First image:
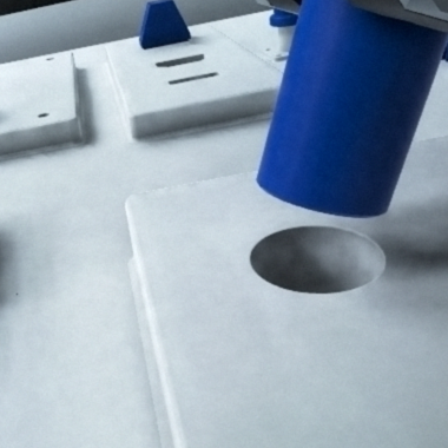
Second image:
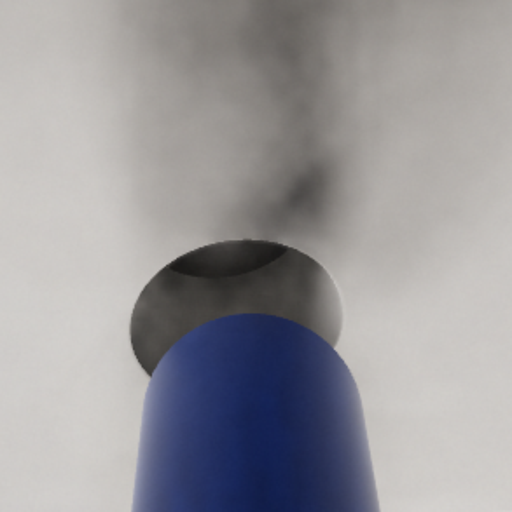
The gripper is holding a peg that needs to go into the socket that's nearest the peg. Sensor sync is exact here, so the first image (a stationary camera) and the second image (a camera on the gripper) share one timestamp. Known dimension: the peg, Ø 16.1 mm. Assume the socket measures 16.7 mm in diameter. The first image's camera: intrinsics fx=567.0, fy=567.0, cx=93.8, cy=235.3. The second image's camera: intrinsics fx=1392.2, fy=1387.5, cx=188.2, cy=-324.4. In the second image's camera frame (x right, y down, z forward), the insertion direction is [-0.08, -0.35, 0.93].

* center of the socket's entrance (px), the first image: (315, 256)
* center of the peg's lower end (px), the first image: (318, 196)
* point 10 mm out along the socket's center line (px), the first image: (315, 189)
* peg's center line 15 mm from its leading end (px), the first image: (355, 76)
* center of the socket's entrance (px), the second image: (237, 325)
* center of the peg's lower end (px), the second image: (252, 418)
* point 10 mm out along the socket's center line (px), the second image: (252, 434)
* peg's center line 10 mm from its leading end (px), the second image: (255, 504)
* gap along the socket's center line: 9.0 mm
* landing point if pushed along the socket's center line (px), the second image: (238, 321)
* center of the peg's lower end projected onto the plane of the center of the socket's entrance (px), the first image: (318, 255)

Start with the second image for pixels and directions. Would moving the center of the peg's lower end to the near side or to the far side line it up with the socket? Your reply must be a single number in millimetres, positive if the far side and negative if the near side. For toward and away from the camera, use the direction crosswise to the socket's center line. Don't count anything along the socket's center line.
0.4

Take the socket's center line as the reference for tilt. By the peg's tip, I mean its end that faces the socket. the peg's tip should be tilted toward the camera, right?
yes

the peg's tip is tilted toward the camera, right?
no

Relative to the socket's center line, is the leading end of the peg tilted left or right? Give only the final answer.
right

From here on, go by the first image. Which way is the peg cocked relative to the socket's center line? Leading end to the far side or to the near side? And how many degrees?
13 degrees to the near side

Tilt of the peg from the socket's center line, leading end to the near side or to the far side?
near side
